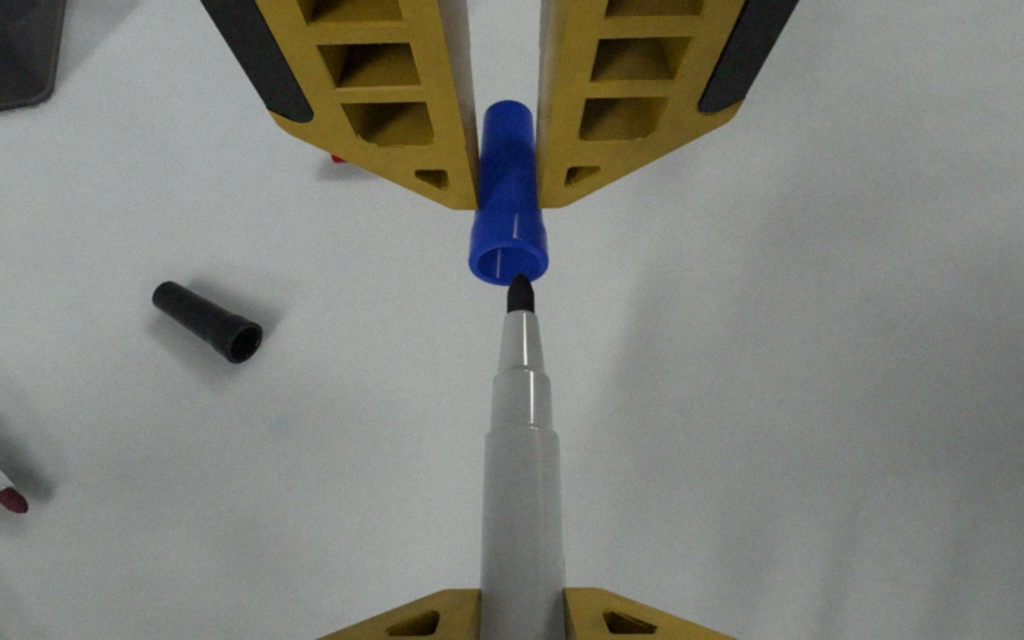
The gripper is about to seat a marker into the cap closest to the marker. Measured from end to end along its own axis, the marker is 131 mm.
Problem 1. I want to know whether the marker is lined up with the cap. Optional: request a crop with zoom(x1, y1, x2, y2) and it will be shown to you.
zoom(440, 220, 670, 450)
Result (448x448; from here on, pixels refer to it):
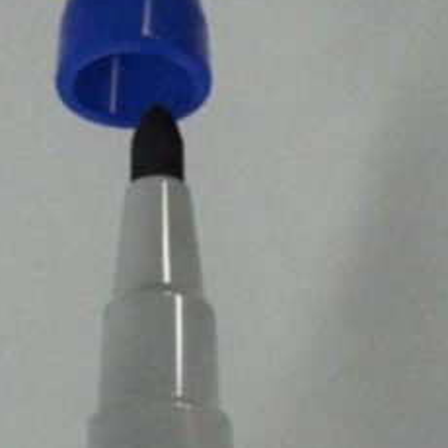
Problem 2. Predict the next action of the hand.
Shift the marker 2.0 mm to the left. Then slide it straight in.
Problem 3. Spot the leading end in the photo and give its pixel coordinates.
(156, 105)
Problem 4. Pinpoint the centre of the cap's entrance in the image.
(133, 88)
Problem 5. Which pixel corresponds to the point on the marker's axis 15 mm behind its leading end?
(157, 259)
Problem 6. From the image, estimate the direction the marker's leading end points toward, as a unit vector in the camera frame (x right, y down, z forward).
[0.00, -0.87, 0.49]
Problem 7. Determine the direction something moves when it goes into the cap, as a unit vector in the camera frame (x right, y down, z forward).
[-0.01, -0.87, 0.49]
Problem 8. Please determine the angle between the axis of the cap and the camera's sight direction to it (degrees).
56
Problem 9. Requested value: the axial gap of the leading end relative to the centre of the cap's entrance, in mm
2.0
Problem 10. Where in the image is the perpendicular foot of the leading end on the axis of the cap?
(133, 107)
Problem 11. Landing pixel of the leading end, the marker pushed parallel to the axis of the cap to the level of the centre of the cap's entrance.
(156, 86)
